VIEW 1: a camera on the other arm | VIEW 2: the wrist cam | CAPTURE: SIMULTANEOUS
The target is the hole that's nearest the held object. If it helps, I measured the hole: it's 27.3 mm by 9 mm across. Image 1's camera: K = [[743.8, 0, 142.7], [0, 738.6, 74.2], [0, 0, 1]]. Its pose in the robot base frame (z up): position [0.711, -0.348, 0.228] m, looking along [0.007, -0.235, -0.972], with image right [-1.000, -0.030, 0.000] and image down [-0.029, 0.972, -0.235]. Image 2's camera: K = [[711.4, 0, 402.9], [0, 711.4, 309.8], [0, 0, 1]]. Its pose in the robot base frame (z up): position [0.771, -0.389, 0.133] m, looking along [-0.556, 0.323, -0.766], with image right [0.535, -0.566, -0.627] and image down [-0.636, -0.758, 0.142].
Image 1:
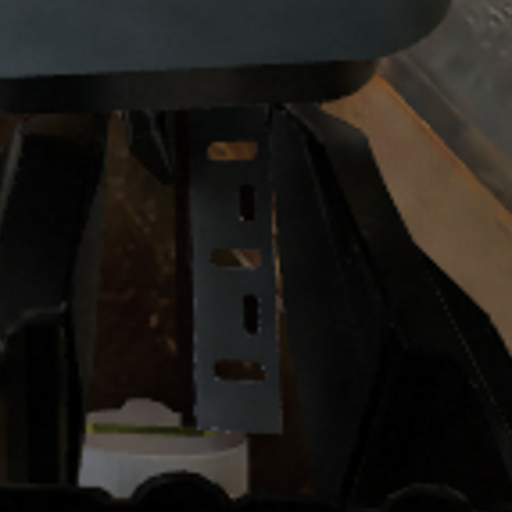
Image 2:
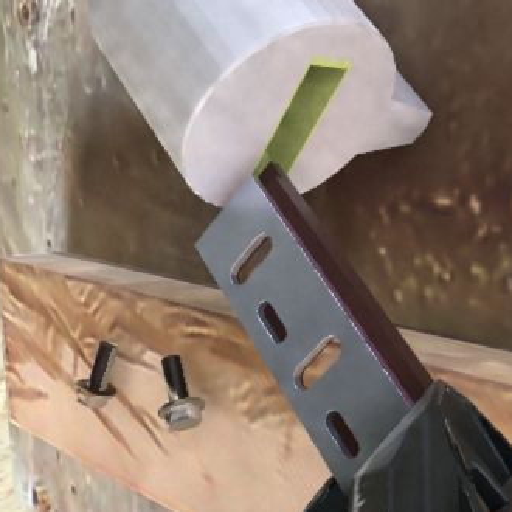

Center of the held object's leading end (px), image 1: (230, 428)
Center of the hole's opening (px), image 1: (150, 430)
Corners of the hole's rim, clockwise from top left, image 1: (92, 423), (205, 428), (210, 437), (91, 432)
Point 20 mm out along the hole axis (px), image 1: (154, 340)
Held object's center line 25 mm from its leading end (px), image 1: (227, 314)
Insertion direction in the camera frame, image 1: [-0.05, 0.97, -0.23]
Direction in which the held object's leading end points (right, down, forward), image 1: [0.01, 0.99, -0.16]
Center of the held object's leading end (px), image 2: (235, 205)
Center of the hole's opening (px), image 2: (296, 126)
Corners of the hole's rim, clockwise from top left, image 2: (310, 64), (347, 69), (284, 178), (248, 179)
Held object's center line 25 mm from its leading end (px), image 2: (297, 299)
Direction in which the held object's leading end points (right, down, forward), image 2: [-0.54, -0.74, 0.40]
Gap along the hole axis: 2.7 mm
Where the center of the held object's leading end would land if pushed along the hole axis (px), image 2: (229, 195)
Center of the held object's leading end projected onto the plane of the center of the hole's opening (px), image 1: (230, 441)

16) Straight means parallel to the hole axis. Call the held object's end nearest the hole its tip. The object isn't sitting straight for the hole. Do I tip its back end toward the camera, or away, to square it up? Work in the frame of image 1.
Away

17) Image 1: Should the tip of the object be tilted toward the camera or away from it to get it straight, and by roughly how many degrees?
Toward the camera, 5°

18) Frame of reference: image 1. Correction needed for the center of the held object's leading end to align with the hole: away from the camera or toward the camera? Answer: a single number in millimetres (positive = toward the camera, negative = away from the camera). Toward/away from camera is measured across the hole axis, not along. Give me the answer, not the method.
-5.2

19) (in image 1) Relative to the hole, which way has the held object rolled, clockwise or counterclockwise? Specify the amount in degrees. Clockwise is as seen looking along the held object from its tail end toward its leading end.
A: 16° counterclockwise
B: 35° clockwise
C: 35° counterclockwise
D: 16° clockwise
D

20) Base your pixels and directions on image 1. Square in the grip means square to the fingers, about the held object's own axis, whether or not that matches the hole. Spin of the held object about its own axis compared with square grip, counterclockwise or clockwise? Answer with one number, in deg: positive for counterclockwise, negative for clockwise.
-5

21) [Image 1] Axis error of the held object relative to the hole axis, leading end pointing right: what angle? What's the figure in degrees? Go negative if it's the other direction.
3

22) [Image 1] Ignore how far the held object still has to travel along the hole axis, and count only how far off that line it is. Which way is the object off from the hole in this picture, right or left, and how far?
Right, 18.5 mm

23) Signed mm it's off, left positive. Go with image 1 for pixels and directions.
-18.5 mm

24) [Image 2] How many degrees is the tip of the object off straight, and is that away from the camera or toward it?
6°, away from the camera

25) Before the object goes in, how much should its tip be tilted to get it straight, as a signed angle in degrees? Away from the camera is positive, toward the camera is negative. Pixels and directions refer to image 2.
-6°
